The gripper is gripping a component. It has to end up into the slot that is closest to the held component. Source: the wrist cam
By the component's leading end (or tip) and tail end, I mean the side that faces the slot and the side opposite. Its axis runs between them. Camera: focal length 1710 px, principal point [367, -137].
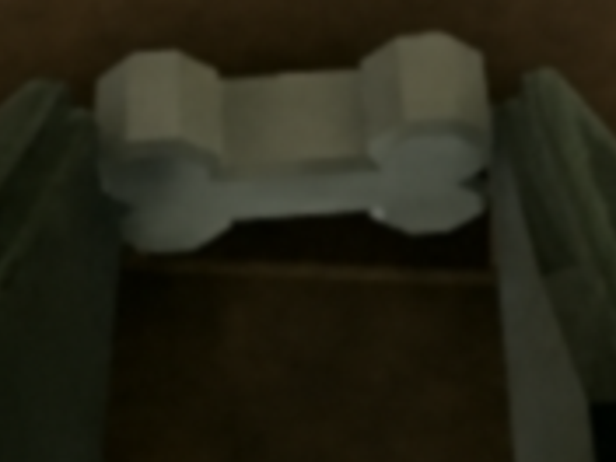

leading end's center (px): [299, 195]
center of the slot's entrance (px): [319, 204]
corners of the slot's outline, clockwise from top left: [144, 139], [500, 153], [500, 271], [133, 256]
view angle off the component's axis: 30°
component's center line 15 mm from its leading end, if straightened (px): [296, 144]

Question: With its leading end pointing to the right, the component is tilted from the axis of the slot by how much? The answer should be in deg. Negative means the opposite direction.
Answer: 1

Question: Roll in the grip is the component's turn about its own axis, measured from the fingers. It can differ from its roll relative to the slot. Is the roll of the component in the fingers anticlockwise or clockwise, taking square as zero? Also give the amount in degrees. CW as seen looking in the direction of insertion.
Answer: anticlockwise, 2°

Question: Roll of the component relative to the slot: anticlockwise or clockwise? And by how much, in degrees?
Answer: anticlockwise, 6°

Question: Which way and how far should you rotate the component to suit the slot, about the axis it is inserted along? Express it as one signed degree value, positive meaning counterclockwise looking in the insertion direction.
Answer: -6°

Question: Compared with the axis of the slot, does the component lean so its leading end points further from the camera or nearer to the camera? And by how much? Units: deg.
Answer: nearer, 15°

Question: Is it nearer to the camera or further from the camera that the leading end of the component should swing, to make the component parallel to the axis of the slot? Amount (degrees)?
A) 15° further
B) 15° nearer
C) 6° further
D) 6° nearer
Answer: A
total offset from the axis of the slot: 1.8 mm
